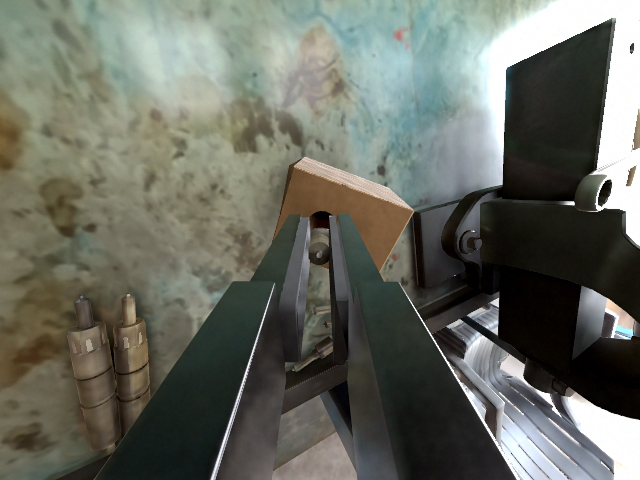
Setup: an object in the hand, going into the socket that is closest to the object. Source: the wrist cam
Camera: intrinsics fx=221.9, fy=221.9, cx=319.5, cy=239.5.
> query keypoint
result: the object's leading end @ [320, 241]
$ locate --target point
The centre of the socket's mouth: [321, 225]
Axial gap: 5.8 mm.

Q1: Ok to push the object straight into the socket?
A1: Not yet. Tilt the object's back end 21° further from the camera, pivoting on its leading end. Shift the object 6 mm nearer to the camera. Then guide it straight in.
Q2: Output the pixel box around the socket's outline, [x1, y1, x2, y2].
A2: [307, 211, 336, 238]
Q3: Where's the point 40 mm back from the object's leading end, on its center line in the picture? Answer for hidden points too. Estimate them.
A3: [319, 252]
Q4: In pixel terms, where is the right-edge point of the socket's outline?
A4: [336, 226]
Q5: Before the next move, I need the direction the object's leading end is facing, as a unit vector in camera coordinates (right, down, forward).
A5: [0.01, -0.08, 1.00]
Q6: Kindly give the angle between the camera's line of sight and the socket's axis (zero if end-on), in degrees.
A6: 22°
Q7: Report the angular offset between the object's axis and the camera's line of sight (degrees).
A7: 5°
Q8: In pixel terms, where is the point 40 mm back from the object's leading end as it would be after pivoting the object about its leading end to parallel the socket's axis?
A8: [315, 294]
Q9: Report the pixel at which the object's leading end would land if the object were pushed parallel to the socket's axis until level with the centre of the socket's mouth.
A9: [321, 236]
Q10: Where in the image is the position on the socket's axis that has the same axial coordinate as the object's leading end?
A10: [321, 229]
